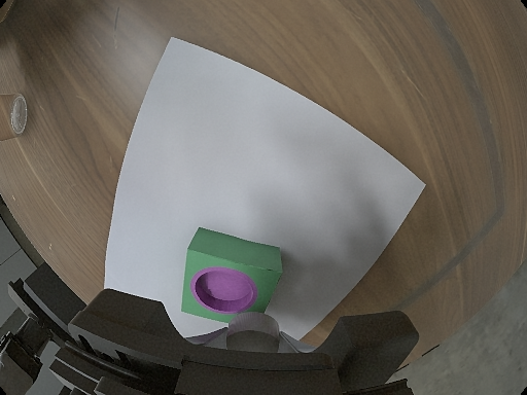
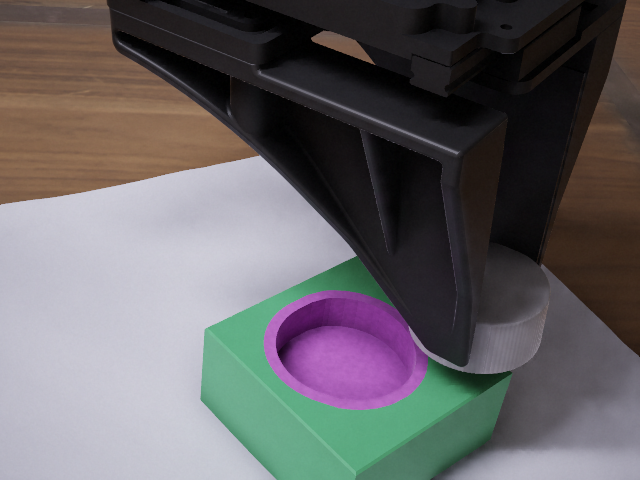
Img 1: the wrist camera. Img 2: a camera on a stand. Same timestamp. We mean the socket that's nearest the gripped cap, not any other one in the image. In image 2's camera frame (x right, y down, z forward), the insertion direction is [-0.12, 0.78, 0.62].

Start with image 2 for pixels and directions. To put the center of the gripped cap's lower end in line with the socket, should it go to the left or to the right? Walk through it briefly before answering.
Leading end at (477, 329), socket at (346, 346)
Gap along the axis ≈ 9.2 mm
Pushed straight in, it lands at (470, 352)
Its miss has a component of 121.6 px to the right
Scale that way ≈ 3.53 px/mm
Offset = 121.6 / 3.53 = 34.4 mm
=> Left
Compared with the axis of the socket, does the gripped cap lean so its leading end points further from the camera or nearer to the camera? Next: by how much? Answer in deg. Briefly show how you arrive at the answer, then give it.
Leading end at (477, 329)
10 mm back along its center line: (481, 301)
If it were straight, that would be at (484, 302)
The difference has a component of 0.2 px further from the camera
At about 2.32 px/mm, that's 0.2 / 2.32 = 0.1 mm
Its tail end leans asin(0.1 / 10) = 1° that way, so its leading end points nearer to the camera
=> Nearer, 1°
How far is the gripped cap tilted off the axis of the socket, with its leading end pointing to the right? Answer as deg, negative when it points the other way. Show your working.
Leading end at (477, 329)
10 mm back along its center line: (481, 301)
If it were straight, that would be at (484, 302)
The difference has a component of 3.4 px to the left
At about 3.68 px/mm, that's 3.4 / 3.68 = 0.9 mm
Its tail end leans asin(0.9 / 10) = 5° that way, so its leading end points to the right
=> 5
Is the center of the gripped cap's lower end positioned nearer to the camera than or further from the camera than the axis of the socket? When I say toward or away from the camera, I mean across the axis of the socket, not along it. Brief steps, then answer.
Image 2: leading end at (477, 329), socket at (346, 346)
Image 1: leading end at (254, 328), socket at (223, 292)
Let g be the gap along the axis, d the offset away from image 2's camera, and s the offset to the right in image 2
s ≈ 34.4 mm
In image 2 it looks 11.6 mm out along the axis: 0.72 g + 0.69 d - 0.06 s = 11.6
In image 1 it looks 22.9 mm out along the axis: 0.72 g - 0.38 d + 0.59 s = 22.9
Solving: g = 9.1 mm, d = 10.3 mm
=> Further
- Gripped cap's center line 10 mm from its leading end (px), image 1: (254, 339)
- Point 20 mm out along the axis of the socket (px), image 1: (219, 314)
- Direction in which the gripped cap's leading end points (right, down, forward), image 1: [0.01, -0.26, 0.96]
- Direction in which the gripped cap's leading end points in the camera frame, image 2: [-0.03, 0.80, 0.59]
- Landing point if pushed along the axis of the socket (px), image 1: (255, 319)
